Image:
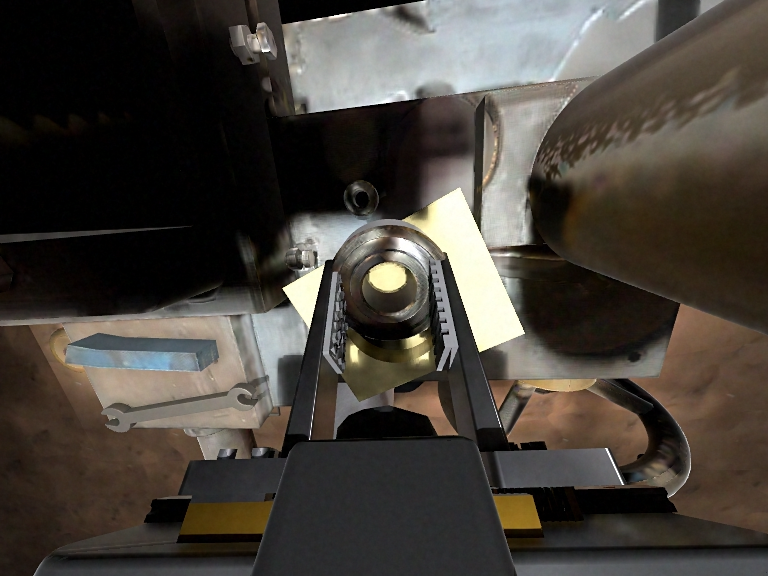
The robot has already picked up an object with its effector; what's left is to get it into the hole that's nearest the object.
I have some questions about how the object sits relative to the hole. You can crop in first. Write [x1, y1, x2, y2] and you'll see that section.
[240, 80, 570, 410]
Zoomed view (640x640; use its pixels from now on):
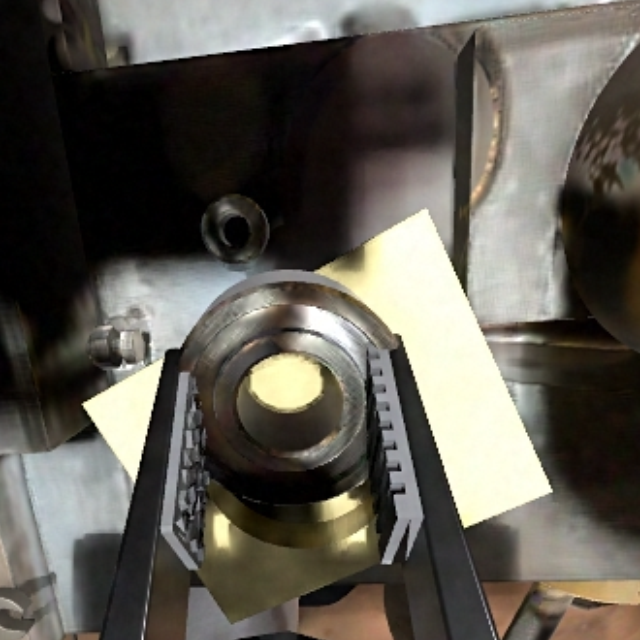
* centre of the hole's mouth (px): (297, 461)
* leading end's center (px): (287, 372)
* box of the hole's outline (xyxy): [199, 363, 398, 547]
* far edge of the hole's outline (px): (283, 547)
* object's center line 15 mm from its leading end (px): (289, 394)
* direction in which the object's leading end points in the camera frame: [-0.01, -0.37, 0.93]
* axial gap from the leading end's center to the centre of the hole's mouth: 3.3 mm
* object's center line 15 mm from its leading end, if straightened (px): (283, 387)
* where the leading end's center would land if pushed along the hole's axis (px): (288, 369)

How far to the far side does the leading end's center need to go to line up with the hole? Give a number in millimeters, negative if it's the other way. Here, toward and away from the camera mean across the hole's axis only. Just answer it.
+24.7

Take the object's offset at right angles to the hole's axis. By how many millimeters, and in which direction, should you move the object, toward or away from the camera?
24.7 mm away from the camera

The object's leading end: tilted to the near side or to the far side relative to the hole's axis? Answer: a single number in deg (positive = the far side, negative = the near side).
-5

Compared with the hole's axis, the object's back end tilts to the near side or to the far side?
far side
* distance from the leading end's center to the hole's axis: 25.4 mm
